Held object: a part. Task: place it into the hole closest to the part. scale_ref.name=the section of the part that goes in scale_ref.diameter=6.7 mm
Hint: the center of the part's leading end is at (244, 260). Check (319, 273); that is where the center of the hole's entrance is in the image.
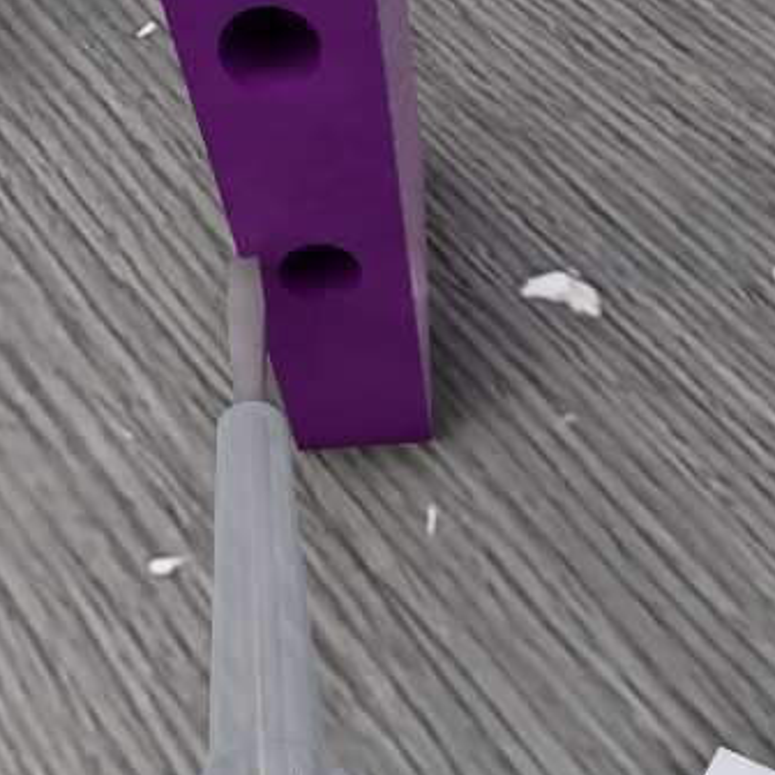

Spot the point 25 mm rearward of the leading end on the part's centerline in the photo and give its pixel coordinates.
(252, 439)
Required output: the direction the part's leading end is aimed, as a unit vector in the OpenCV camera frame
[-0.06, -0.80, 0.60]
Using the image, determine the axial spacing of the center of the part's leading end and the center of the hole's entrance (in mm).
0.9
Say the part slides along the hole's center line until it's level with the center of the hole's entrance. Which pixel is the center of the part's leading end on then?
(244, 253)
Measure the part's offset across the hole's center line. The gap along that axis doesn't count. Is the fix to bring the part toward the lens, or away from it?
Away from the lens, 2.5 mm.
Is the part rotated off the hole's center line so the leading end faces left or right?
left
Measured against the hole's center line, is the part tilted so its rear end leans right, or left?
right
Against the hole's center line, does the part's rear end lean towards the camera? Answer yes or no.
yes
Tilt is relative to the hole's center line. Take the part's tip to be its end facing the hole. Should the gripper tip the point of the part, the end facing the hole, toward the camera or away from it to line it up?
Toward the camera
